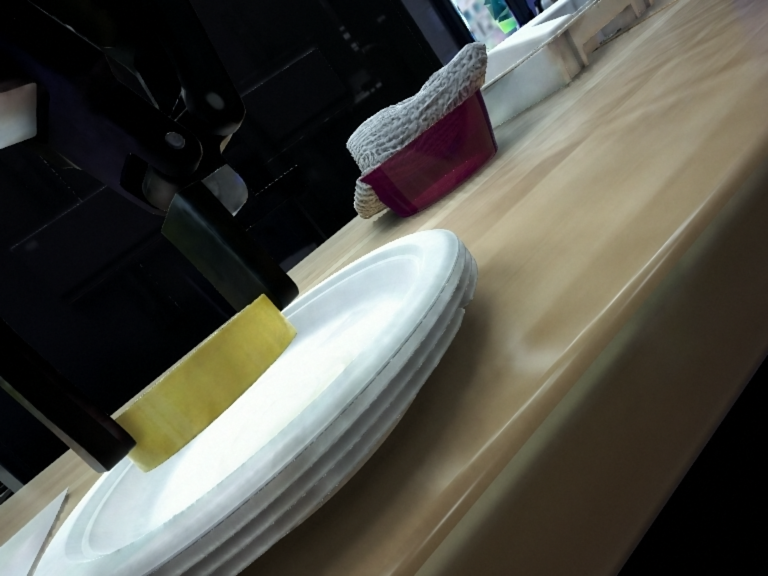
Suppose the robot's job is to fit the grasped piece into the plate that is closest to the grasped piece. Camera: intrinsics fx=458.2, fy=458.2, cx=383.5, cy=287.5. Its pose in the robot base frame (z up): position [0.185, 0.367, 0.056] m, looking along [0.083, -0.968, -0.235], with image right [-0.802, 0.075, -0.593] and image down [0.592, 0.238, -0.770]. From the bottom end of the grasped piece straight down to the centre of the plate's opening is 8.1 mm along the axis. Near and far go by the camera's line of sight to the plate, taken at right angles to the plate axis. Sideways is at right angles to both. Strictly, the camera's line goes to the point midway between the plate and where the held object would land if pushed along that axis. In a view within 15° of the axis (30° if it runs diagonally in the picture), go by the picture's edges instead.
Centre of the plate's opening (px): (259, 367)
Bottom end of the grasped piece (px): (225, 394)
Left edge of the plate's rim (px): (76, 528)
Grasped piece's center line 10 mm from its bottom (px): (196, 365)
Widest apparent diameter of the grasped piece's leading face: 209 px
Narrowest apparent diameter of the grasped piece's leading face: 21 px
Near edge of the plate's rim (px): (312, 406)
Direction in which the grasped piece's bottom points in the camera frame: [0.64, 0.75, 0.16]
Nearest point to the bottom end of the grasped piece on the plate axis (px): (243, 349)
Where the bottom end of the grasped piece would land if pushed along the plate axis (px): (247, 418)
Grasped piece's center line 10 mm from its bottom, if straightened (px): (197, 364)

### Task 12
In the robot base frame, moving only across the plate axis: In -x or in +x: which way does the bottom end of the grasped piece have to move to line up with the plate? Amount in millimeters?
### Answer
+x, 6 mm

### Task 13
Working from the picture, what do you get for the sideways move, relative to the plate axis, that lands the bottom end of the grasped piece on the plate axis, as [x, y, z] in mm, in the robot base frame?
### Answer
[5.8, -39.5, 0.0]

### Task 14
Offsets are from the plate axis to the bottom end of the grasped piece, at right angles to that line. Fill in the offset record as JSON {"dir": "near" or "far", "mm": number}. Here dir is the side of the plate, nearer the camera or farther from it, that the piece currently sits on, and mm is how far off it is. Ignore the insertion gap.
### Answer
{"dir": "near", "mm": 38}

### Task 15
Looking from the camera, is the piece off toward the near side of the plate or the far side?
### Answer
Near side

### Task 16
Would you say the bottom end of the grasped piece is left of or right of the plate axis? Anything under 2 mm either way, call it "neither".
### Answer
Left

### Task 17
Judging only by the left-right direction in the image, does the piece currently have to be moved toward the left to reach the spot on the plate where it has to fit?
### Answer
No

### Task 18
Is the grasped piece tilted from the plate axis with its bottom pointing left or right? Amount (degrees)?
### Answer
Right, 1.1°

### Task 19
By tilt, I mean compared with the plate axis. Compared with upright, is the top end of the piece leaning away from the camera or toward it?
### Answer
away

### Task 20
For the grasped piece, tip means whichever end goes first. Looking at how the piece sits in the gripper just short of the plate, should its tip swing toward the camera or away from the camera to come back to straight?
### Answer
Its tip should swing 5.0° away from the camera.
